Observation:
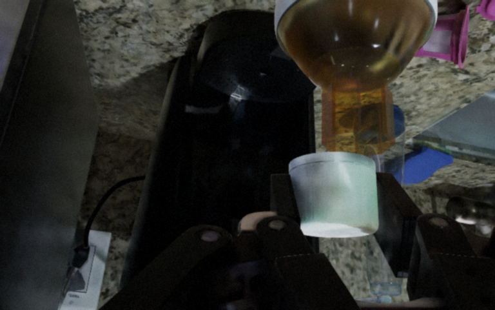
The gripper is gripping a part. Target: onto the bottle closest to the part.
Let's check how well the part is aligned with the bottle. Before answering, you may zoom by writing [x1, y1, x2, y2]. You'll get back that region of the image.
[240, 30, 470, 260]
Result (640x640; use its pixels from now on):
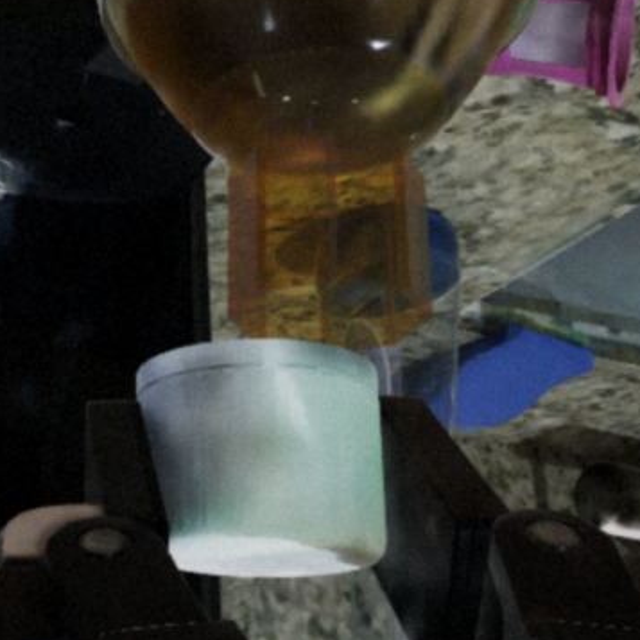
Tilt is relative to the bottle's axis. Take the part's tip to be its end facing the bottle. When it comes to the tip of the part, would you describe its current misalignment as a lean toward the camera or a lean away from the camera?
Toward
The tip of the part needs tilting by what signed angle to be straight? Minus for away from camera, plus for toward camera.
-3°
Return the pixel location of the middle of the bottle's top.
[328, 318]
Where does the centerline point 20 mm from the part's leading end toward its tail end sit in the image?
[256, 523]
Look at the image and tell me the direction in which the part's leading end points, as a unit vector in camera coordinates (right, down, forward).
[0.05, -0.94, 0.33]
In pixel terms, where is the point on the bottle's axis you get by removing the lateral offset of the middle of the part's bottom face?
[330, 375]
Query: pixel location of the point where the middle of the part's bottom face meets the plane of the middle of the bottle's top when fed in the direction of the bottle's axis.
[253, 319]
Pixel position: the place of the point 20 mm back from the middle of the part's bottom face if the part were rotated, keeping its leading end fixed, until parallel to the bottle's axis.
[254, 521]
